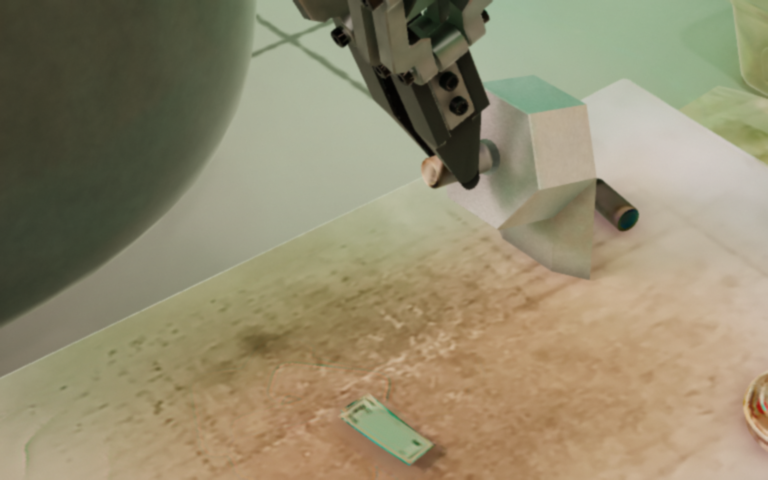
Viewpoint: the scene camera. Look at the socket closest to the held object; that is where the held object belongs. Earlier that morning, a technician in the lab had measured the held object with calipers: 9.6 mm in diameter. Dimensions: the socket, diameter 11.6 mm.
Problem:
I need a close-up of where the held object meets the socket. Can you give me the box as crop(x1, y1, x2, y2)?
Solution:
crop(380, 100, 550, 270)
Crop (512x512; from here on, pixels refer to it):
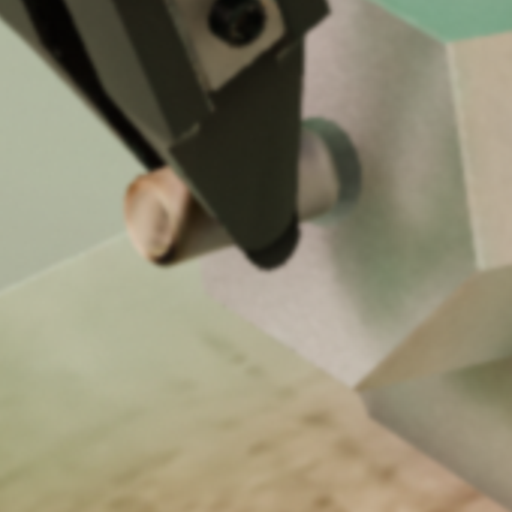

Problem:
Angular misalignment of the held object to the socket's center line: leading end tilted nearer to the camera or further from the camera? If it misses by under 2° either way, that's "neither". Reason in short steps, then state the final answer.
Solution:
If it were straight, the held object would be seen about 44° from end-on
It's seen about 55° from end-on
Its back end leans 55 - 44 = 11° further from the camera, so its leading end points nearer to the camera
Answer: Nearer

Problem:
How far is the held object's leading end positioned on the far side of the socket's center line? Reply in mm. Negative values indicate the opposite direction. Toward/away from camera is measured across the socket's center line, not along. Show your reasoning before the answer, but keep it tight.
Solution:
Leading end at (311, 170), socket at (320, 172)
Gap along the axis ≈ 6.4 mm
Pushed straight in, it lands at (354, 162)
Its miss has a component of 34.5 px nearer to the camera
Scale that way ≈ 7.03 px/mm
Offset = 34.5 / 7.03 = 4.9 mm
Answer: -4.9

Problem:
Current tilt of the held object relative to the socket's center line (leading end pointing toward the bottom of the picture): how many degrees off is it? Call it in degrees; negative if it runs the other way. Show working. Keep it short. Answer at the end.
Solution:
Leading end at (311, 170)
20 mm back along its center line: (154, 221)
If it were straight, that would be at (172, 197)
The difference has a component of 20.3 px toward the bottom of the picture
At about 10.08 px/mm, that's 20.3 / 10.08 = 2.0 mm
Its back end leans asin(2.0 / 20) = 6° that way, so its leading end points toward the top of the picture
Answer: -6

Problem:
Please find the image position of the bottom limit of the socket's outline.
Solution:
(331, 227)

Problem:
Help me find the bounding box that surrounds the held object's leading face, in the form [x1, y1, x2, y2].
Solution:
[281, 125, 340, 216]

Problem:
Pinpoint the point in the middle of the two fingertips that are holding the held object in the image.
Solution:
(255, 245)

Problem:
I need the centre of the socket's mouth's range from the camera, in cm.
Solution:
50.5 cm

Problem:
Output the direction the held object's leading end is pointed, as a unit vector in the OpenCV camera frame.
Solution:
[0.81, -0.28, 0.52]
